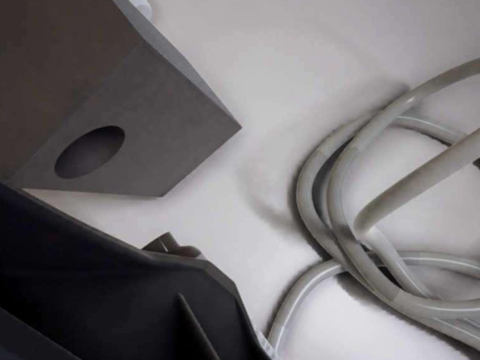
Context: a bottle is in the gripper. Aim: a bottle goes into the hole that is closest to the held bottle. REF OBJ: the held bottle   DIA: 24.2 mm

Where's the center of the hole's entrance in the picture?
[91, 153]
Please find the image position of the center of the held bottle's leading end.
[147, 248]
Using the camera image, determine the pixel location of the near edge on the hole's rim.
[79, 136]
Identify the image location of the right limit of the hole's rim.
[124, 131]
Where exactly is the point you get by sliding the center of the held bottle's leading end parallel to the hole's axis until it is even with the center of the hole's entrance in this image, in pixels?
[82, 155]
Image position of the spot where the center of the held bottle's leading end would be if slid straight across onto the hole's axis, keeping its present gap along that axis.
[155, 243]
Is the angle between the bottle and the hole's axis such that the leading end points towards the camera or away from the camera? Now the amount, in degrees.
towards, 5 deg
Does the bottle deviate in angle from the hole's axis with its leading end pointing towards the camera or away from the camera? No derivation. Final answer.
towards
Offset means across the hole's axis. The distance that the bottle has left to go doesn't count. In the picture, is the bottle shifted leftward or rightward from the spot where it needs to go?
It's shifted leftward.
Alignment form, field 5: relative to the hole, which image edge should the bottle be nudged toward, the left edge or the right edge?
Right edge
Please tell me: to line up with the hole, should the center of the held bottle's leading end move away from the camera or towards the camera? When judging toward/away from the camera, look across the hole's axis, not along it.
away
